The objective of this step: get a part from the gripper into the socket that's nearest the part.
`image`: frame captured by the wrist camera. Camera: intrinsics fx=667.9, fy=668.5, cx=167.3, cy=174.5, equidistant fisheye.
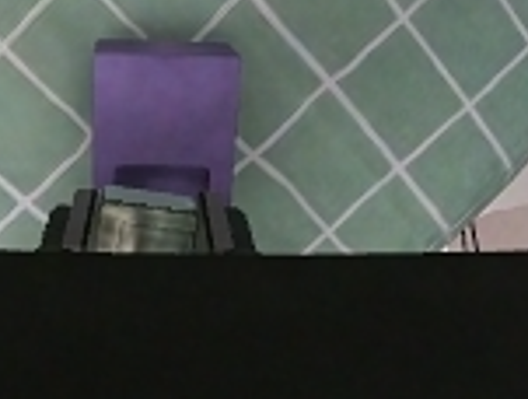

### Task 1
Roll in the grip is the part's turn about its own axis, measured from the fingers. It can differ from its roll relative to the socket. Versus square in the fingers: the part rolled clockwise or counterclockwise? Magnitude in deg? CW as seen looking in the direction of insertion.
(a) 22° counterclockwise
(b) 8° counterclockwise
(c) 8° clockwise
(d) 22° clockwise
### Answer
c
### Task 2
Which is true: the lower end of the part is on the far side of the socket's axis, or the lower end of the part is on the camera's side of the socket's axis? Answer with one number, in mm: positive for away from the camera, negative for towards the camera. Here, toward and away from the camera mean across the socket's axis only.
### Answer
3
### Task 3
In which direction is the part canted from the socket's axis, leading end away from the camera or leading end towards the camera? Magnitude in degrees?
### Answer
7° away
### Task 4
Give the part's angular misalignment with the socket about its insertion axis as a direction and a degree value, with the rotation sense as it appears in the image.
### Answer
clockwise 8 deg
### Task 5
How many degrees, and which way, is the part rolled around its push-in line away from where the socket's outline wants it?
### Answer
8° clockwise.
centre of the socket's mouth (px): [161, 198]
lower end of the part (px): [142, 221]
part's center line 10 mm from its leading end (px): [143, 231]
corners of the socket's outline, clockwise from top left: [113, 165], [210, 166], [205, 230], [113, 229]
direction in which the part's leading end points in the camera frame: [-0.07, -0.24, 0.97]
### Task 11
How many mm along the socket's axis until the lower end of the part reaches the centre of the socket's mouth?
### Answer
Can't tell exactly from this far: probably 0 to 15 mm. A closer look would settle it.
